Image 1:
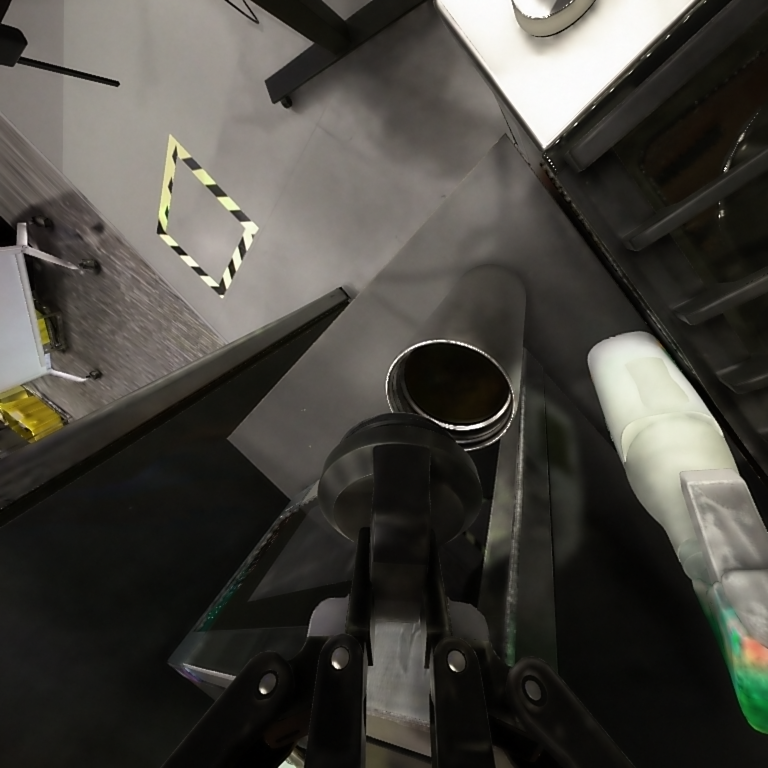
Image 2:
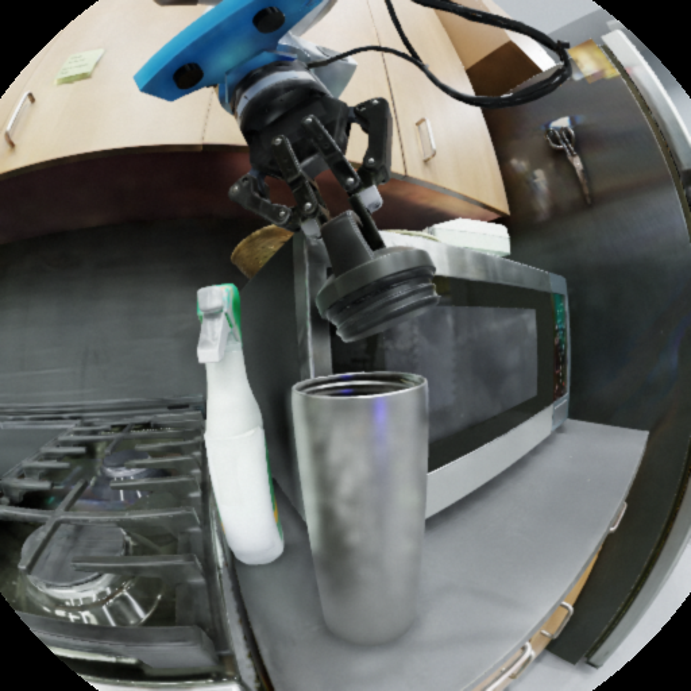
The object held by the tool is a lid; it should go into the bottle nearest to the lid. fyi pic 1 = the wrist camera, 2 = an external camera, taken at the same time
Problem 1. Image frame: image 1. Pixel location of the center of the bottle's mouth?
(445, 400)

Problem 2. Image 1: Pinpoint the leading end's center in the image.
(399, 457)

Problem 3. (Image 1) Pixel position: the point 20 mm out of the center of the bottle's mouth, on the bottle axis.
(436, 421)

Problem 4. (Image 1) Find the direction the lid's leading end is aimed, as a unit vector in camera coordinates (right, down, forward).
[0.05, -0.52, 0.85]

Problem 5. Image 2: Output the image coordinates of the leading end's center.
(392, 324)

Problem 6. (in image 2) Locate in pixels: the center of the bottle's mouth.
(359, 382)

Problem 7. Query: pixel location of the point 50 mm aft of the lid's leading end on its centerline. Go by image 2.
(360, 250)

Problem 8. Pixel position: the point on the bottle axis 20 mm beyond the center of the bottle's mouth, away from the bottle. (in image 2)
(357, 345)

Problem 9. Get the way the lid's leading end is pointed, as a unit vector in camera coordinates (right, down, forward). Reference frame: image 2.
[0.37, 0.93, -0.06]

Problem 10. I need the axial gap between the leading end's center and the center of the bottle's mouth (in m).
0.031 m

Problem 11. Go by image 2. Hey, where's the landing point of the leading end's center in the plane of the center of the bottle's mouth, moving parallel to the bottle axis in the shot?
(395, 375)

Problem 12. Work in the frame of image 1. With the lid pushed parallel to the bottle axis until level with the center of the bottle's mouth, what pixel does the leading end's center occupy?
(416, 422)

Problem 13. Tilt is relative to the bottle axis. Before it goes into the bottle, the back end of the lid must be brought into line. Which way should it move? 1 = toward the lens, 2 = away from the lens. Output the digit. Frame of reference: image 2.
1

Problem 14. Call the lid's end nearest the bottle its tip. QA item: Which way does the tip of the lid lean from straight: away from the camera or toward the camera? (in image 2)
The tip leans 4° toward the camera.

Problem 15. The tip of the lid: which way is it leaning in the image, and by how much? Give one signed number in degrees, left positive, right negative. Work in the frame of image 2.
-19°

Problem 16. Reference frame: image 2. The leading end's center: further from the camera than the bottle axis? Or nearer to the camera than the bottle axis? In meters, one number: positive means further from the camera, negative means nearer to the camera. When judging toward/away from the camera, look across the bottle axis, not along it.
0.017

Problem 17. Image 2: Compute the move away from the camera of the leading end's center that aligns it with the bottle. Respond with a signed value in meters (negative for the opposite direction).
-0.017

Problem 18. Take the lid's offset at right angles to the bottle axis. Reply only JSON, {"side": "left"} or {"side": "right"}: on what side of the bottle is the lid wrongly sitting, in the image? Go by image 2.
{"side": "right"}

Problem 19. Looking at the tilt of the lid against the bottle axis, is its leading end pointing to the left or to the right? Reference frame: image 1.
Left

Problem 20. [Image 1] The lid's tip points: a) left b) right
a
